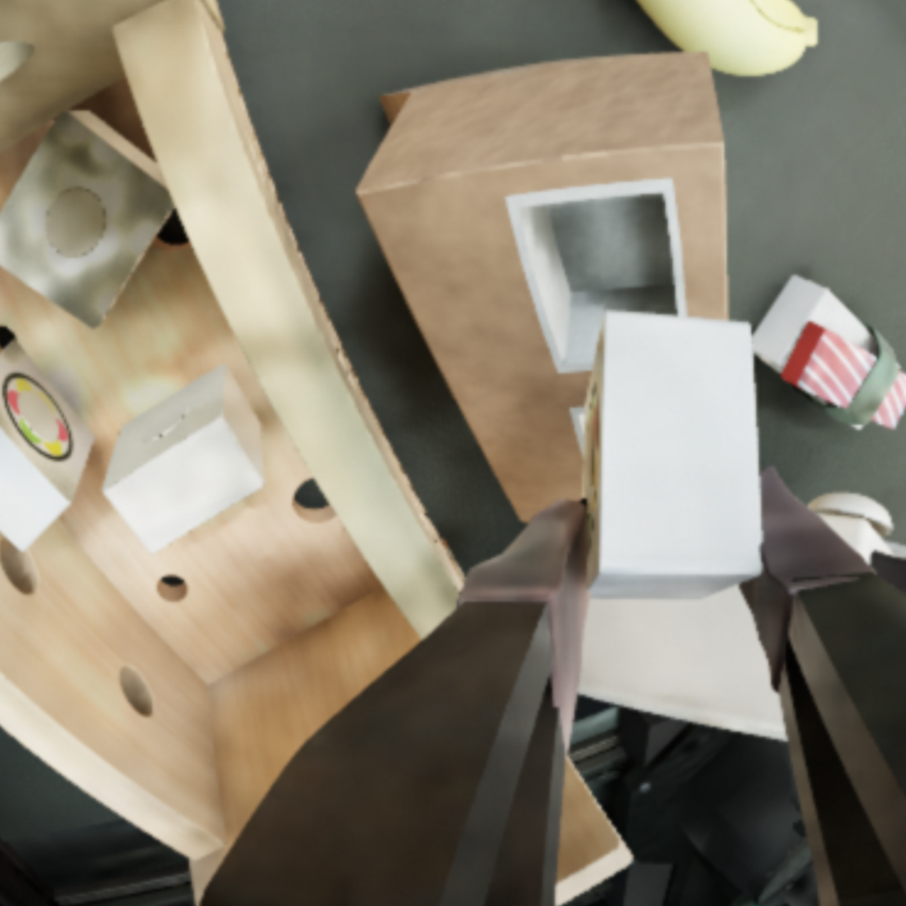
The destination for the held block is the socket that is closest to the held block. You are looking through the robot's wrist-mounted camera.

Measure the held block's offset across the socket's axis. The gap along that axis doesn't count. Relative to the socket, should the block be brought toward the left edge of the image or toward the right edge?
It should be brought toward the left edge.
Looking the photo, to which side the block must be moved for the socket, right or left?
Left
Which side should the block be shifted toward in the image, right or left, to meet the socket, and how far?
Left, 9.1 mm
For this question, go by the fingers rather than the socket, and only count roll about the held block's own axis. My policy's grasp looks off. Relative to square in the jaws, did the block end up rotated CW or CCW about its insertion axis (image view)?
CW
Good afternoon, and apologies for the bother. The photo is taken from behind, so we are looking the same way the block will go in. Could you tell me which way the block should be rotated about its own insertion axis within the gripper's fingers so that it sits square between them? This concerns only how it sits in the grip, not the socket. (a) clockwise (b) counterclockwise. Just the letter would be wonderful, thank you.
b
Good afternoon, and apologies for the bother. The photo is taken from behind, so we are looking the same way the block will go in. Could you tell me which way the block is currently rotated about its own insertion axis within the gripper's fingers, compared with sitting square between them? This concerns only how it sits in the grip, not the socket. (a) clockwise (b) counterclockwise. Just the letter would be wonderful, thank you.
a
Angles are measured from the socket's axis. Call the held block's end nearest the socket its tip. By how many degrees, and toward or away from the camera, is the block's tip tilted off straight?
16 degrees, toward the camera.
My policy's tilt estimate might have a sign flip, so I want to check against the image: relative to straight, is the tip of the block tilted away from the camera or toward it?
The tip is tilted toward the camera.
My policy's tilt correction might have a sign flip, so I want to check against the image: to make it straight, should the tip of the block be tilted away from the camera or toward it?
The tip should be tilted away from the camera.
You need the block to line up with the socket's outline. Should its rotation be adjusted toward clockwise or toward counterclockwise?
It should be adjusted toward counterclockwise.
